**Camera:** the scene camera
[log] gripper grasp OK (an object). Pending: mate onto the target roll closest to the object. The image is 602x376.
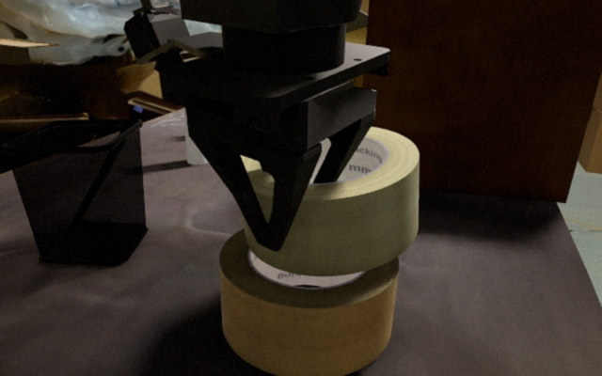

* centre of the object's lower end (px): (330, 223)
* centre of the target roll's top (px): (309, 253)
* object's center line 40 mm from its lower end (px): (325, 168)
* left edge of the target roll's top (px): (220, 248)
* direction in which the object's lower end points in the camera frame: [0.10, 0.89, 0.45]
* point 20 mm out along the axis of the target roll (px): (310, 225)
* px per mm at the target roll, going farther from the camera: 0.8
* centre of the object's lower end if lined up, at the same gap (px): (309, 235)
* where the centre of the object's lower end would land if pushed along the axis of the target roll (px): (329, 240)

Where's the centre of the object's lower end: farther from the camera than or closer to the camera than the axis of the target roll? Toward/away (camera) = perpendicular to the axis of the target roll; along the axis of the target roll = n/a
farther

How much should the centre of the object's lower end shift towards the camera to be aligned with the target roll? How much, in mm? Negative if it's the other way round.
19

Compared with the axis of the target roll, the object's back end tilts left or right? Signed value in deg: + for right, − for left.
-7

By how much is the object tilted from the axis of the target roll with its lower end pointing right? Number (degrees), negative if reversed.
7

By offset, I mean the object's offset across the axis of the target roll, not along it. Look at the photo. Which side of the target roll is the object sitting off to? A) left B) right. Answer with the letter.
B

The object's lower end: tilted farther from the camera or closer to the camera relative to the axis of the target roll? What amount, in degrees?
farther, 5°
